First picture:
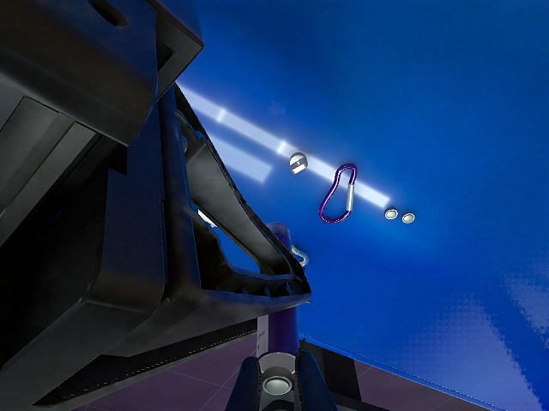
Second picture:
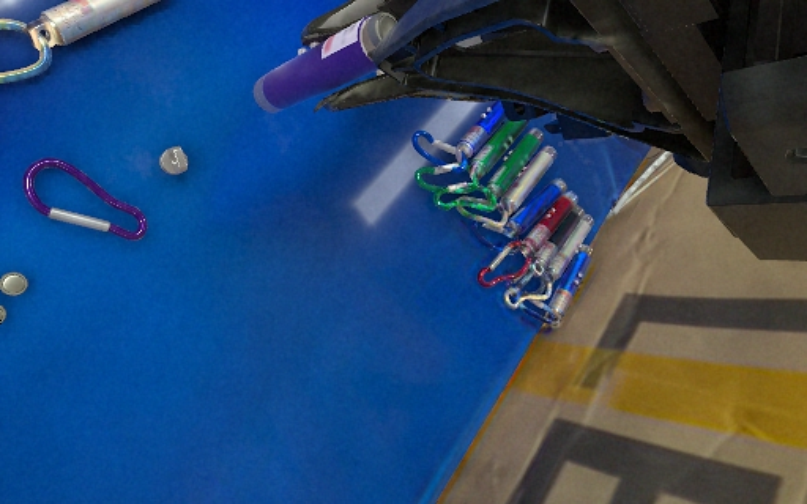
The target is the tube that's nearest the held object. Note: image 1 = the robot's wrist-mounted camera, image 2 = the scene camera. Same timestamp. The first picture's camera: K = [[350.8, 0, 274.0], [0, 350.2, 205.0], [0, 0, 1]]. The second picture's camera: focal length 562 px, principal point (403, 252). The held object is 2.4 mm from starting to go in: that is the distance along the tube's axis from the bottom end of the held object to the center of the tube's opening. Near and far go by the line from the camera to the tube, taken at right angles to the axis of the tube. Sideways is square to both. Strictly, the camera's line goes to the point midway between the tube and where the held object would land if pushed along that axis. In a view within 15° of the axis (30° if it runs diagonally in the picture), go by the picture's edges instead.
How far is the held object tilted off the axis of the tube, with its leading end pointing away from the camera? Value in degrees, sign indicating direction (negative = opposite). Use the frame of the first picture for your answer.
6
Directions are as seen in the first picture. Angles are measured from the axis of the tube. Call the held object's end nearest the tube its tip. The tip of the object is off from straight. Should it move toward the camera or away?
toward
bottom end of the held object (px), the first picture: (277, 375)
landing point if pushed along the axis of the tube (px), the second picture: (374, 36)
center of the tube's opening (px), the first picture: (278, 364)
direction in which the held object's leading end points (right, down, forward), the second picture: [-0.71, -0.02, 0.71]
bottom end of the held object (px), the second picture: (379, 33)
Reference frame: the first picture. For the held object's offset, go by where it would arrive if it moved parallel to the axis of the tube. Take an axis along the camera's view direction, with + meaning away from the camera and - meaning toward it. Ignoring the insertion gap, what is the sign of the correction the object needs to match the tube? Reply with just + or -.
-
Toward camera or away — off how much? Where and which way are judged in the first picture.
1.7 mm away from the camera.
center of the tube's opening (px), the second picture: (379, 41)
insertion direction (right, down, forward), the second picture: [-0.63, 0.02, 0.78]
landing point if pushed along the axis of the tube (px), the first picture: (277, 368)
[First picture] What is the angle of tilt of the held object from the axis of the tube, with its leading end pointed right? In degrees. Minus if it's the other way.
-1
